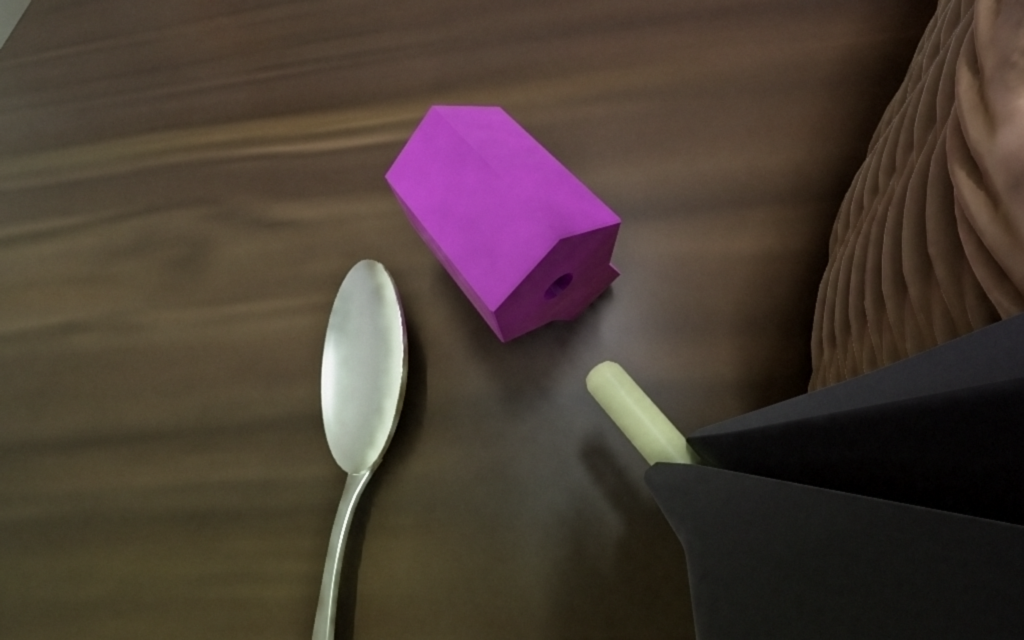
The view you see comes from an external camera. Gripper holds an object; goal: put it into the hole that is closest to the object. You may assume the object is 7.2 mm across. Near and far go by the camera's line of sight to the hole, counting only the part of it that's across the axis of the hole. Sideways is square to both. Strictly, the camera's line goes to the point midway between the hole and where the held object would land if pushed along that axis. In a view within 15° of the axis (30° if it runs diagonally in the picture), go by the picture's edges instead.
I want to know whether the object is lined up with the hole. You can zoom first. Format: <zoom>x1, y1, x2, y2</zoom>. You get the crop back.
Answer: <zoom>450, 250, 710, 510</zoom>
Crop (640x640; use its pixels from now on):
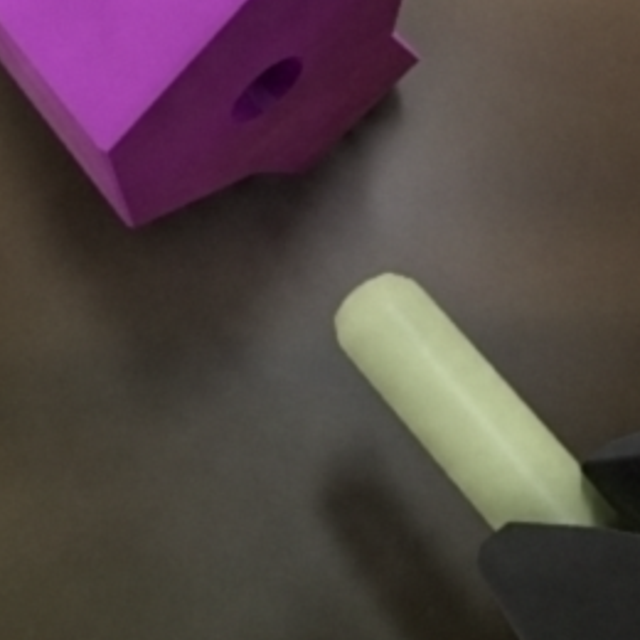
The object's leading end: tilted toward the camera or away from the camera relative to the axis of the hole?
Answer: Away
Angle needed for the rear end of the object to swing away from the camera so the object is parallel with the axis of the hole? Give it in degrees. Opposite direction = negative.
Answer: 6
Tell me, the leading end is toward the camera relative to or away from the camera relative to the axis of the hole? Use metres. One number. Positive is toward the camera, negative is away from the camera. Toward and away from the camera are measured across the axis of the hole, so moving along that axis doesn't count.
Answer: 0.003
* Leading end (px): [359, 292]
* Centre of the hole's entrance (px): [267, 90]
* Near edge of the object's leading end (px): [350, 285]
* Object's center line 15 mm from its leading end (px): [501, 457]
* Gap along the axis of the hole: 0.018 m
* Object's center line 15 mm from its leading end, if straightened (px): [501, 457]
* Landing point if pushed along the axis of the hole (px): [212, 121]
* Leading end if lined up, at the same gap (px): [414, 253]
